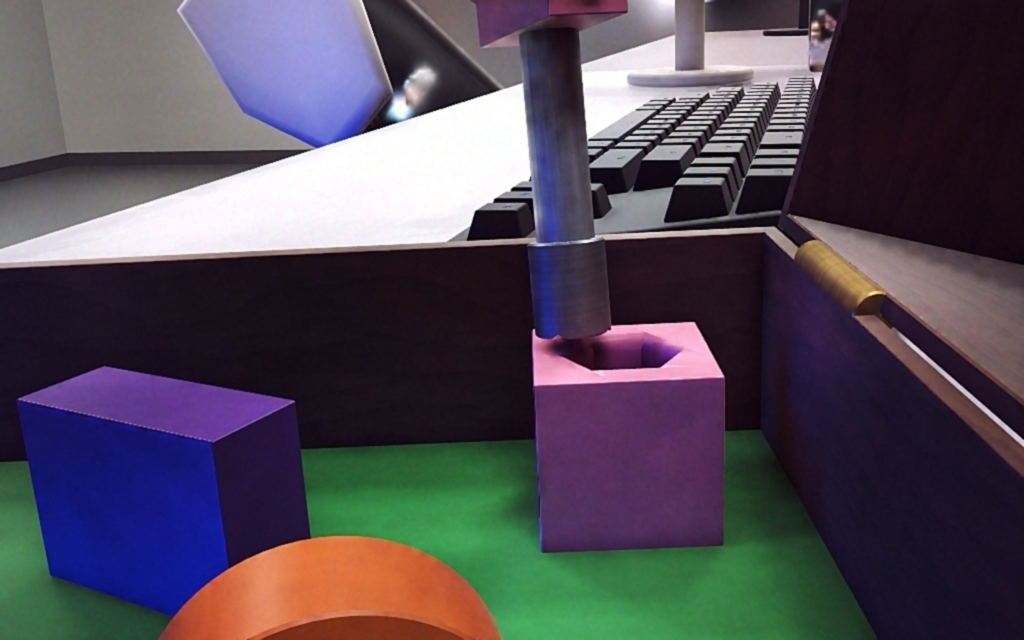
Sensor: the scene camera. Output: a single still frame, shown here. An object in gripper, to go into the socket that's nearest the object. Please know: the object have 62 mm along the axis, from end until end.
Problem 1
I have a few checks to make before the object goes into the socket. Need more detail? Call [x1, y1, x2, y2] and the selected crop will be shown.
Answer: [380, 0, 840, 460]
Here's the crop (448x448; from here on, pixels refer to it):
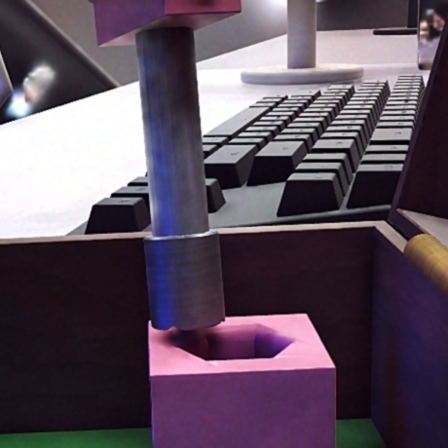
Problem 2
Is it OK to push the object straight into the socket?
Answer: No. Swing the object's rear end 3 degrees to the right and 8 degrees nearer to the camera, pivoting on its leading end. Move the object 6.8 mm to the right and 2.7 mm nearer to the camera. Then push it straight in.
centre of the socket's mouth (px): (234, 341)
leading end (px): (188, 324)
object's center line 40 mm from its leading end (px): (166, 58)
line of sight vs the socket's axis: 72 degrees
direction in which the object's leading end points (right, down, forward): [0.09, 0.99, 0.14]
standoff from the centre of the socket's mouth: 2.1 mm
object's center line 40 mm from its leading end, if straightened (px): (179, 56)
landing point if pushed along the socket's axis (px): (188, 337)
